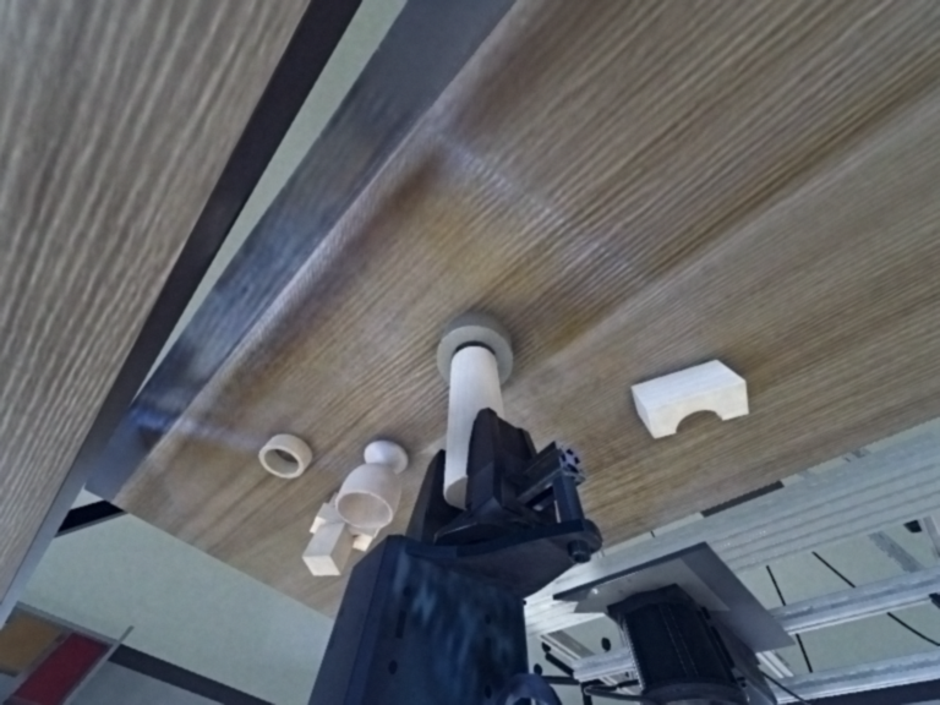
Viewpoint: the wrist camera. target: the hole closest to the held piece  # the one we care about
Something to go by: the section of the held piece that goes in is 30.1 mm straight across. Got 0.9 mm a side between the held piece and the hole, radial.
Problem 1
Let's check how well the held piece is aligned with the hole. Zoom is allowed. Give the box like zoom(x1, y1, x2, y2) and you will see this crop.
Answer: zoom(400, 310, 530, 440)
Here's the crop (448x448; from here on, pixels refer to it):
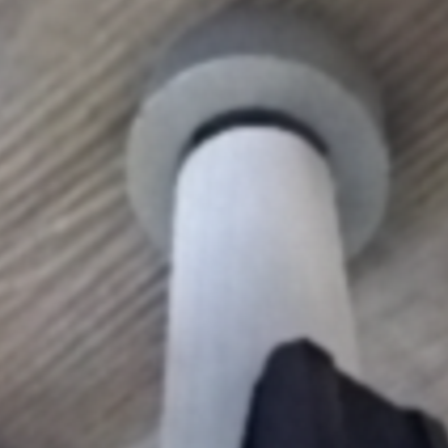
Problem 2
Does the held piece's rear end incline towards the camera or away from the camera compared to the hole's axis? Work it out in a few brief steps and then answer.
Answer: If it were straight, the held piece would be seen about 29° from end-on
It's seen about 36° from end-on
Its rear end leans 36 - 29 = 7° away from the camera, so its leading end points towards the camera
=> away
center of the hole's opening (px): (255, 180)
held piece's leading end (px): (254, 191)
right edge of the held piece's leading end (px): (331, 195)
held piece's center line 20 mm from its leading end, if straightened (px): (247, 246)
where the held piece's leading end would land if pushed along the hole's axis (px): (255, 181)
